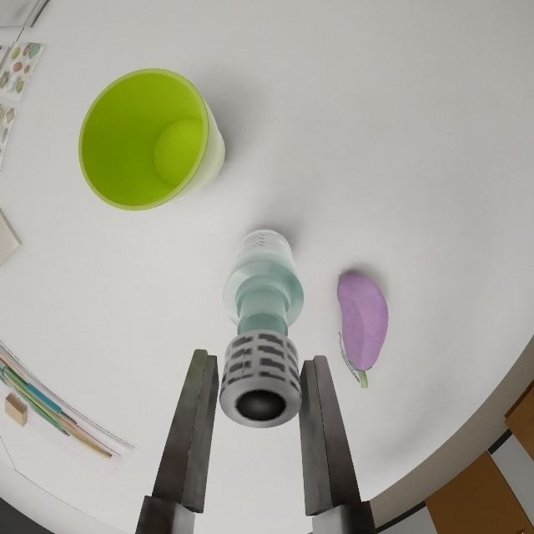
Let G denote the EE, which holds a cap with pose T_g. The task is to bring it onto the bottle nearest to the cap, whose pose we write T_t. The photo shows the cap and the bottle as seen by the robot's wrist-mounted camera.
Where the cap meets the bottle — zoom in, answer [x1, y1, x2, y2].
[180, 270, 360, 450]
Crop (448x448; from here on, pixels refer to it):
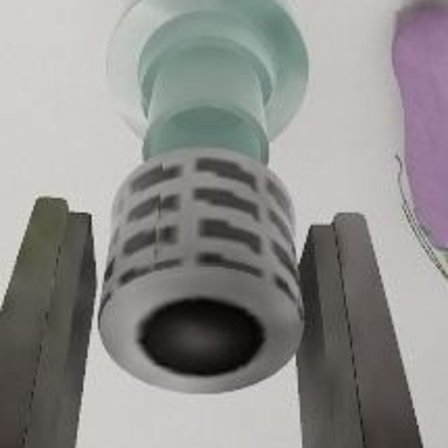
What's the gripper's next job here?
Swing the cap's back end 2° toward the viewer, pivoting on its leading end. Shift the cap 6.2 mm toward the viewer. Then slide it straight on.
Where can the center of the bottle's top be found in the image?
(205, 155)
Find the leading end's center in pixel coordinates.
(202, 222)
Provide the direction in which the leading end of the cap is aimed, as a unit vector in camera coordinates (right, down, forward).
[0.00, -0.34, 0.94]
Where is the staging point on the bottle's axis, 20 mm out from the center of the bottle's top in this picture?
(204, 233)
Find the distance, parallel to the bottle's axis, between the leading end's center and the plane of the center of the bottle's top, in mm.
9.5 mm
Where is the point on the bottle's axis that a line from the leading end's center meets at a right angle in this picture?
(205, 189)
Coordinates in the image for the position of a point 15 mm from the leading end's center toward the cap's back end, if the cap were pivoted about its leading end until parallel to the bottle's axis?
(201, 290)
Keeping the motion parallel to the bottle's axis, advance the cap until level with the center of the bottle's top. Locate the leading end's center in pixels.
(203, 187)
